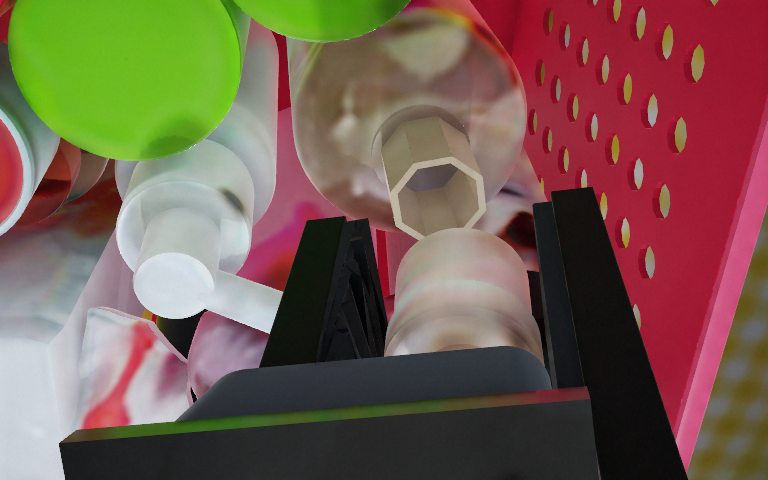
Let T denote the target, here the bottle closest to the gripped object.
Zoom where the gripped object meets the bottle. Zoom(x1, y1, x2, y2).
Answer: zoom(300, 130, 570, 400)
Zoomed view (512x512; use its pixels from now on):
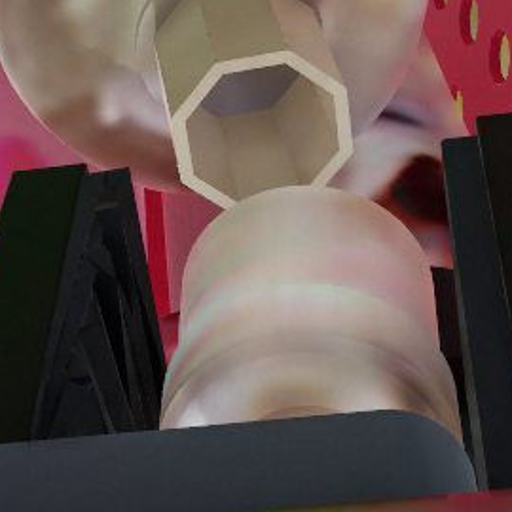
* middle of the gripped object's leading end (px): [307, 295]
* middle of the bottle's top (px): [263, 137]
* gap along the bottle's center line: 26 mm
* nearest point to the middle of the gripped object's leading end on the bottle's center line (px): [303, 261]
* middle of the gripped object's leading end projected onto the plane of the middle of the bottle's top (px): [267, 167]
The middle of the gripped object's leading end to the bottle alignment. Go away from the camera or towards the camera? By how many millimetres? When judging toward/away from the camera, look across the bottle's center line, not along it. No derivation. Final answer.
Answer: 4 mm towards
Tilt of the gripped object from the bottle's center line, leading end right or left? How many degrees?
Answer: 10° right
